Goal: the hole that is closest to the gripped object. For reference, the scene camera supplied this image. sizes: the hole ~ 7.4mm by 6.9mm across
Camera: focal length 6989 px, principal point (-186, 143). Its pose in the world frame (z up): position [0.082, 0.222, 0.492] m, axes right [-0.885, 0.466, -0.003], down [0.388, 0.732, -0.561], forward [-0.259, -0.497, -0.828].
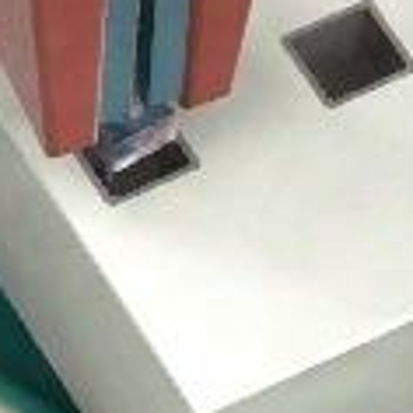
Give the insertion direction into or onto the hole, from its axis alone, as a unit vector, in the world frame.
[0.00, 0.00, -1.00]

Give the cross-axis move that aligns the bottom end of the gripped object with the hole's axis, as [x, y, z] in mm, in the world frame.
[-1.3, -0.9, 0.0]

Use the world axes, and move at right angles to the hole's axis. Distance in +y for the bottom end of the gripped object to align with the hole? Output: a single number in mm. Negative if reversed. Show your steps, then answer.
Move right ≈ 0.6 mm, along [-0.85, 0.53, 0.00]
Move away from the camera ≈ 1.5 mm, along [-0.53, -0.85, 0.00]
y: 0.6 × 0.53 + 1.5 × -0.85 = -1.0 mm
Answer: -1.0

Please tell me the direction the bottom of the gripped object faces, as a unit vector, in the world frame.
[-0.02, 0.05, -1.00]

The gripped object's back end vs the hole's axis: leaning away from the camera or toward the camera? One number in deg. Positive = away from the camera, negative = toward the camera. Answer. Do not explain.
2

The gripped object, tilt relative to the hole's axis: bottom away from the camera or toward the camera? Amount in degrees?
Toward, 2°

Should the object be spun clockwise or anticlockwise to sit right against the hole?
clockwise

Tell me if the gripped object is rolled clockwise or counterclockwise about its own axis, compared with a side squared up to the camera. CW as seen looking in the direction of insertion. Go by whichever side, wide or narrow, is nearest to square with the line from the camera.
Counterclockwise

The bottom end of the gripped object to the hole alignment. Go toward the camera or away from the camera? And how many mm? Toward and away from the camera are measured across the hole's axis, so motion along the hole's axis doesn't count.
Away, 1.5 mm

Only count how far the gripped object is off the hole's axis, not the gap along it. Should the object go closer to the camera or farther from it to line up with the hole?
Farther

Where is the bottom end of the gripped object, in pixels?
(124, 142)

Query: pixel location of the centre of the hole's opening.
(131, 150)

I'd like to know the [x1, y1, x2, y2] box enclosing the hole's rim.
[71, 101, 192, 199]

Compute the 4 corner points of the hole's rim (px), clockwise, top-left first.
(71, 136), (150, 101), (192, 163), (112, 199)

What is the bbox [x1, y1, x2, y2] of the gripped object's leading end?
[72, 101, 176, 182]

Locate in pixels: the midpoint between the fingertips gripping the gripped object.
(91, 3)

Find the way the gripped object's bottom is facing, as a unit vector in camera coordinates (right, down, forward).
[0.04, 0.59, 0.81]

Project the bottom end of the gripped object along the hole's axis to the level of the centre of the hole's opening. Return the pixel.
(123, 164)
